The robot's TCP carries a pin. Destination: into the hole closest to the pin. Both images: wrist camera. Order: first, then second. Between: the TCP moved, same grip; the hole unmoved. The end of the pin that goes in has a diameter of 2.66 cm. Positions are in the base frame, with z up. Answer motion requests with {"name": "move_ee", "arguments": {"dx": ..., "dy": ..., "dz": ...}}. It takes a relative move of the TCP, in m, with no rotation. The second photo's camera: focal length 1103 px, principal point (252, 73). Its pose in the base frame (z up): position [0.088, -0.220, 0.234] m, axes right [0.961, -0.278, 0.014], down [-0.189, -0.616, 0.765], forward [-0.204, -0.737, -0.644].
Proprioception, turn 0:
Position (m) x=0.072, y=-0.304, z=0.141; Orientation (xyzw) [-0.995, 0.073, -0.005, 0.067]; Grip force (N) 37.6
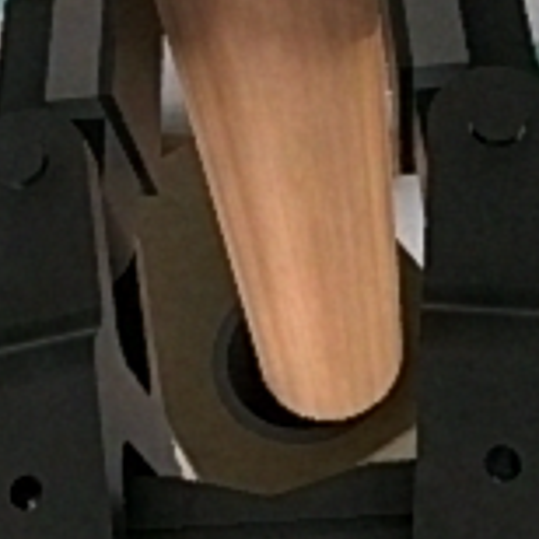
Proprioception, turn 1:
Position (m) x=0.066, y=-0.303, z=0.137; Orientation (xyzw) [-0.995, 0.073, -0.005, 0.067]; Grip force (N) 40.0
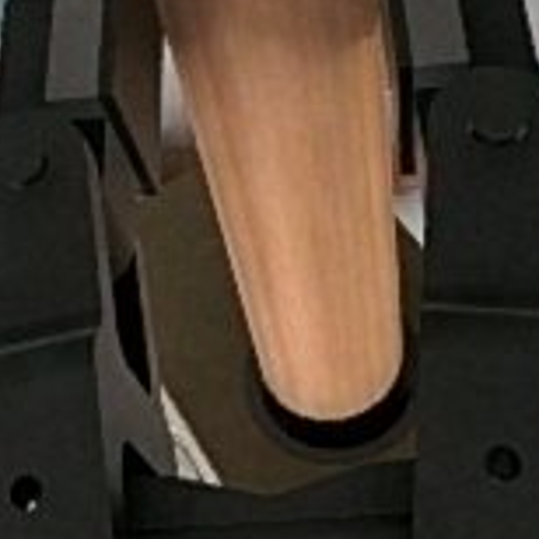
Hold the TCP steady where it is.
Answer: {"name": "move_ee", "arguments": {"dx": 0.000, "dy": 0.000, "dz": 0.000}}
